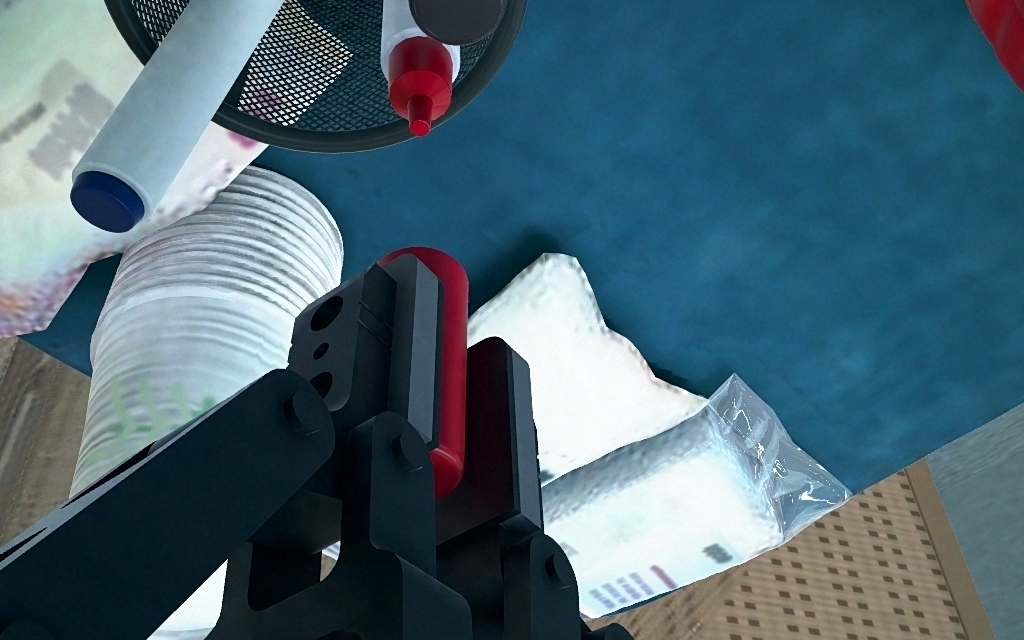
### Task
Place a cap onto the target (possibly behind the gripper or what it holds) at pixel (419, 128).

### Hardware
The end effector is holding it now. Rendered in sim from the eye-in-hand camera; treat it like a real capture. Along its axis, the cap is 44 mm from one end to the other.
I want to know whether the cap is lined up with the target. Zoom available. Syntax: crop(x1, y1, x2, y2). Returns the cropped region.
crop(290, 60, 640, 410)
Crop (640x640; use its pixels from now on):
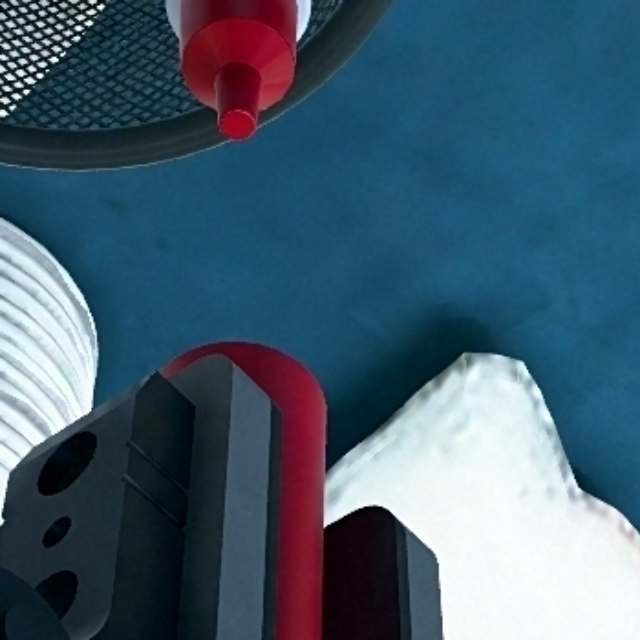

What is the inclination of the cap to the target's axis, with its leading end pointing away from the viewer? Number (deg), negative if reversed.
1
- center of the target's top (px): [237, 125]
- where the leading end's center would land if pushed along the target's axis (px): [243, 211]
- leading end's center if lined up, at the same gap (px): [228, 321]
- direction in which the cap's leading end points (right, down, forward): [-0.05, -0.67, 0.74]
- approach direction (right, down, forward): [-0.03, -0.68, 0.74]
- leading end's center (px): [235, 411]

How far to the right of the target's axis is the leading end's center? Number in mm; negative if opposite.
1

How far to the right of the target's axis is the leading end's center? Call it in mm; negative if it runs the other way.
1

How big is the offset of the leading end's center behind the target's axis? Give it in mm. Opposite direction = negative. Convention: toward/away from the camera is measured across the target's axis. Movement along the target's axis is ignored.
11
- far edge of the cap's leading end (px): [232, 479]
